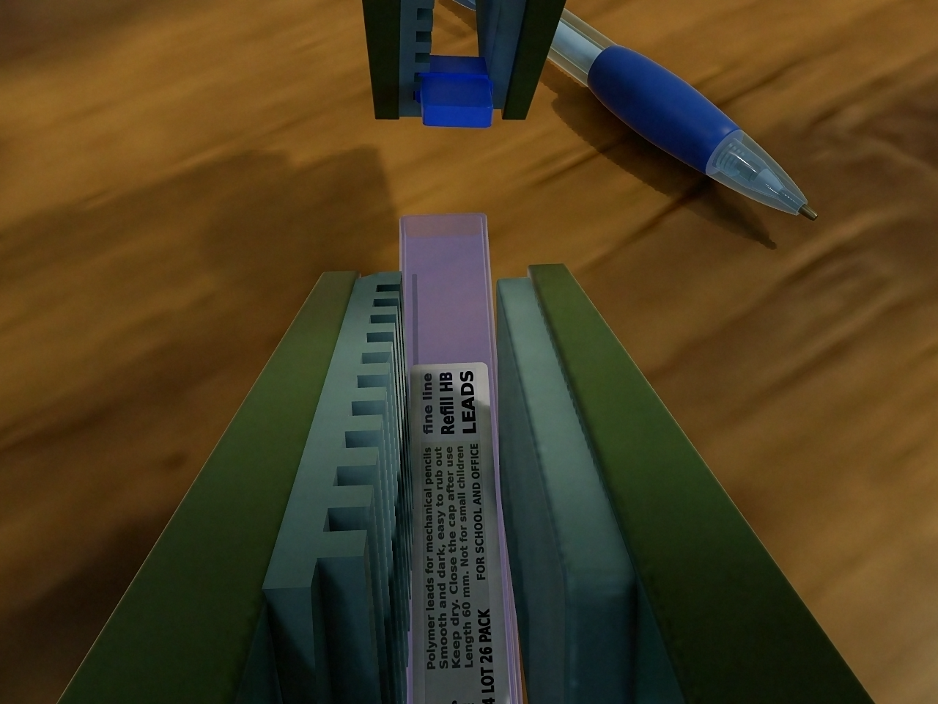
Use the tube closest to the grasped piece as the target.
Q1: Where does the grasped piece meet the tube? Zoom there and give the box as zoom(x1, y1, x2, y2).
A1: zoom(260, 0, 550, 290)
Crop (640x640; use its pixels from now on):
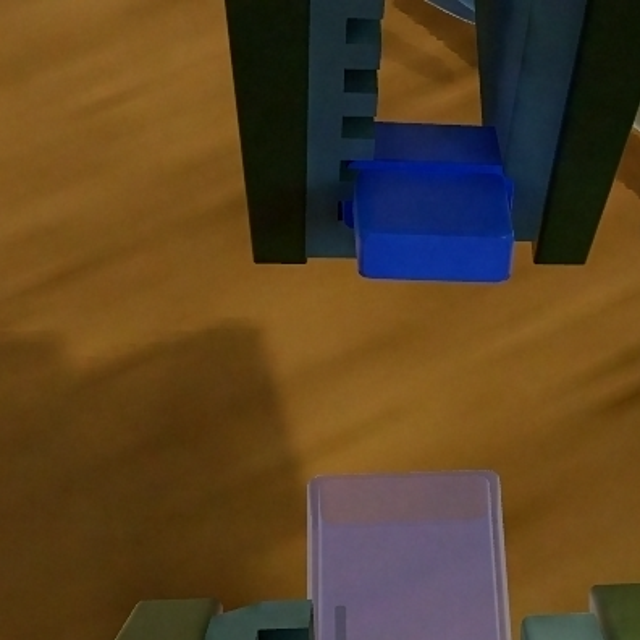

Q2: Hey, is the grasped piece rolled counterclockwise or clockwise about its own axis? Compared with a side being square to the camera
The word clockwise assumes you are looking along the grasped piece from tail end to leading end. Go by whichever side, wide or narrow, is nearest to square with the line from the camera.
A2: Counterclockwise

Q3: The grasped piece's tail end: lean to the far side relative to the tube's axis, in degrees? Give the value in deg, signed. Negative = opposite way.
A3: 11.3

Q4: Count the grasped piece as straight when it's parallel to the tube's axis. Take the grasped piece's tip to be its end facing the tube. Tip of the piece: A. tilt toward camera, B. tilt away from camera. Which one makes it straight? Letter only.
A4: B

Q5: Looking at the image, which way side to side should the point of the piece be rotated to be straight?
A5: Left

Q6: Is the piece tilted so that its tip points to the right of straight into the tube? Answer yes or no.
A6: yes

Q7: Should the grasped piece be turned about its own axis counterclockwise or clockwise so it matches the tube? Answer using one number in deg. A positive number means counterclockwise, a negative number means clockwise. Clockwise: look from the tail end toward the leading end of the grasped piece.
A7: -5.7

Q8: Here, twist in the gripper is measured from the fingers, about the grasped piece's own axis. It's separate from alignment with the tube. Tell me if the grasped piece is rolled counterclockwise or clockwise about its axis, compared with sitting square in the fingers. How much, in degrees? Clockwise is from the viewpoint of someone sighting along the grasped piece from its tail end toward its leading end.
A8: Counterclockwise, 1.2°

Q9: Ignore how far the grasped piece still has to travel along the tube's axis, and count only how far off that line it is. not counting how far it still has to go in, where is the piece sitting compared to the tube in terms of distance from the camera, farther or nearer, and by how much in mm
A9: nearer, 2.6 mm
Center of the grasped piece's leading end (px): (436, 258)
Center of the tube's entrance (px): (404, 500)
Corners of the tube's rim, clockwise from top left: (317, 480), (489, 474), (488, 518), (322, 525)
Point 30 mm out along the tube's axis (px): (391, 149)
